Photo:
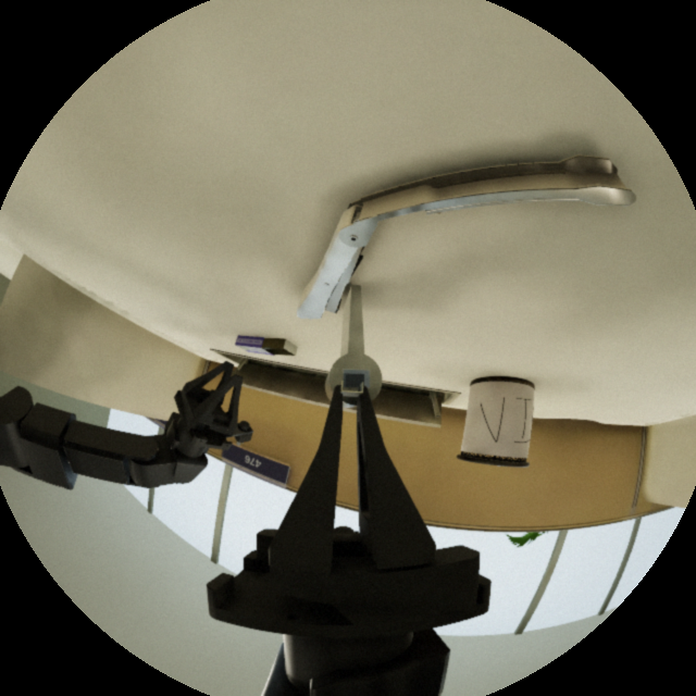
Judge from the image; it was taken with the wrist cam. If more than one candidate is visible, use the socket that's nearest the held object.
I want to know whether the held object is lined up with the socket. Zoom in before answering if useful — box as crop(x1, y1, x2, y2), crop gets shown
crop(290, 350, 400, 460)
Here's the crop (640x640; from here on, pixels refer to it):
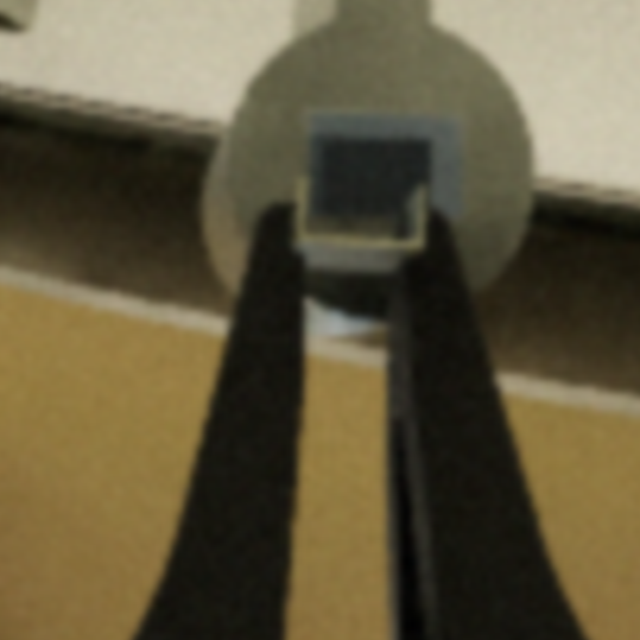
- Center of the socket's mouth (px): (385, 165)
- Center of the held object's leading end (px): (345, 244)
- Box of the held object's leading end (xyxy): [292, 215, 398, 272]
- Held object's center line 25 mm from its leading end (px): (361, 213)
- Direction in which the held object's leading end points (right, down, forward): [-0.04, 0.25, 0.97]
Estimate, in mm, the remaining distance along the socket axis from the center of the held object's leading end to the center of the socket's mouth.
Hard to tell when looking along the axis: probably 0 to 11 mm. A look from the side would help.
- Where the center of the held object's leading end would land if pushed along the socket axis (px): (344, 244)
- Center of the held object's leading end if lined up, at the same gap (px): (386, 164)
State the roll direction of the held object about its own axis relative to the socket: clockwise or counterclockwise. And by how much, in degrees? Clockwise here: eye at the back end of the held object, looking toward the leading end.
Clockwise, 3 deg
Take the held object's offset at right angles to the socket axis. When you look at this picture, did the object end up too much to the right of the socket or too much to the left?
left
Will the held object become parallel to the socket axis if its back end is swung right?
Yes
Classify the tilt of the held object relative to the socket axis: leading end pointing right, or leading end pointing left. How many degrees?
Right, 6 deg
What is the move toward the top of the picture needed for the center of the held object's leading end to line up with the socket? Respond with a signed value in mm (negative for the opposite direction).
7.1
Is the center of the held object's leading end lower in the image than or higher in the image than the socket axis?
Lower
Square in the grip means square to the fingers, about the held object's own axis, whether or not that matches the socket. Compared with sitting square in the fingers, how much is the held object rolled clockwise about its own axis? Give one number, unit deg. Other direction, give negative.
2
